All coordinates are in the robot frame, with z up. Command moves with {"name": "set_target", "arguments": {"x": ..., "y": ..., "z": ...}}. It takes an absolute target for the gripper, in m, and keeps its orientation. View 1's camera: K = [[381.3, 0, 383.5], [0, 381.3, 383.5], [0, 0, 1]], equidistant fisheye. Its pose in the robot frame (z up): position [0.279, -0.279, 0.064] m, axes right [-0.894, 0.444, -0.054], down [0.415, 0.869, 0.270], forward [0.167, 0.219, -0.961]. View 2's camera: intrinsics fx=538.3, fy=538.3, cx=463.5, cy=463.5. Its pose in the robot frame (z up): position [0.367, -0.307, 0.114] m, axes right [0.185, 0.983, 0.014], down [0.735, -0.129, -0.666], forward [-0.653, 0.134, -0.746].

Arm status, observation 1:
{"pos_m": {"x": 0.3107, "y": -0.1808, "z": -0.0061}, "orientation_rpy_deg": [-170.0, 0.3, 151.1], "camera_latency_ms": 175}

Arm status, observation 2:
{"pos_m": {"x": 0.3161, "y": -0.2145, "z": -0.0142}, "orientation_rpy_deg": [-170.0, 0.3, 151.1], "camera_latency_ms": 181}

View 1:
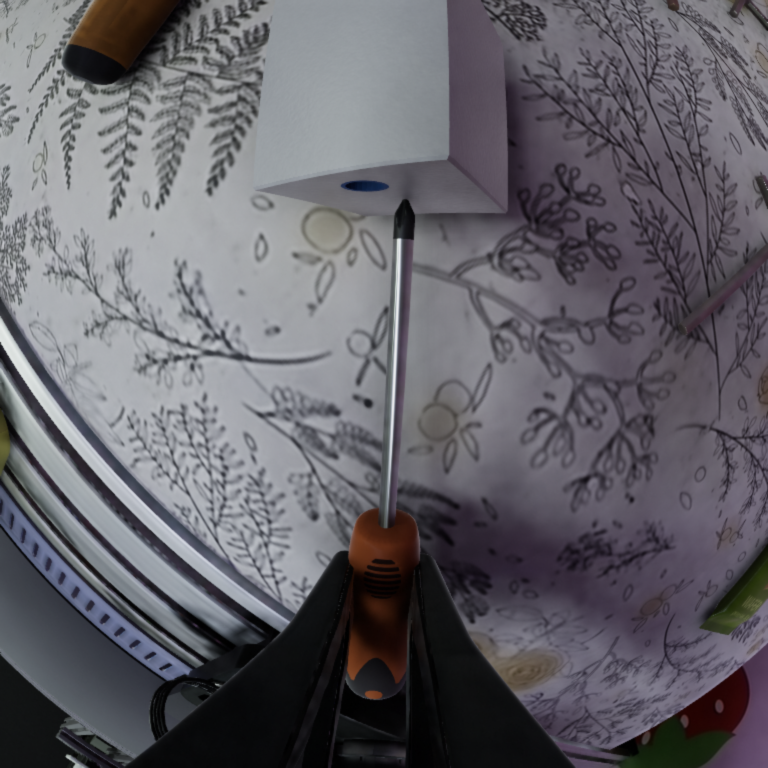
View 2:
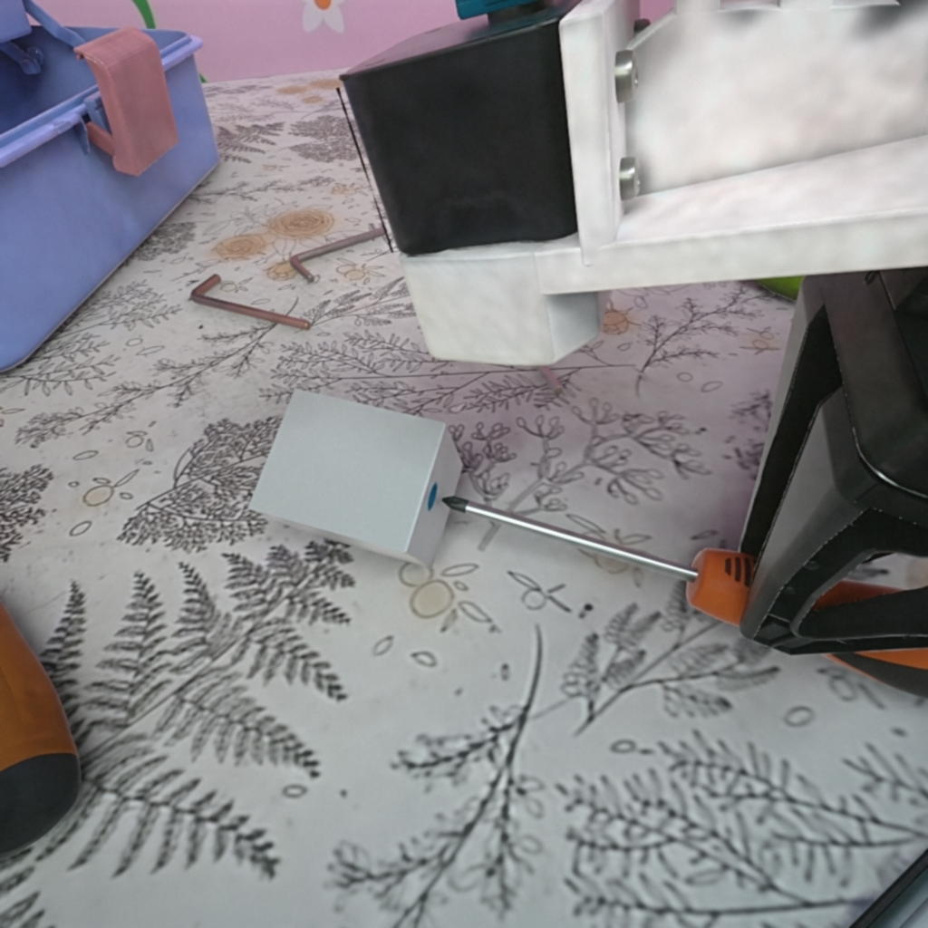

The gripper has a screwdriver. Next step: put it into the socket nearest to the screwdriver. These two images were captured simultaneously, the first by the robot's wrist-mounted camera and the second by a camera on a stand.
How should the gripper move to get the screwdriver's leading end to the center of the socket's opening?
{"name": "set_target", "arguments": {"x": 0.3219, "y": -0.2179, "z": -0.0050}}
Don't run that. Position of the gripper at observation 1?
{"x": 0.3107, "y": -0.1808, "z": -0.0061}
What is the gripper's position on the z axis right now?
-0.0142
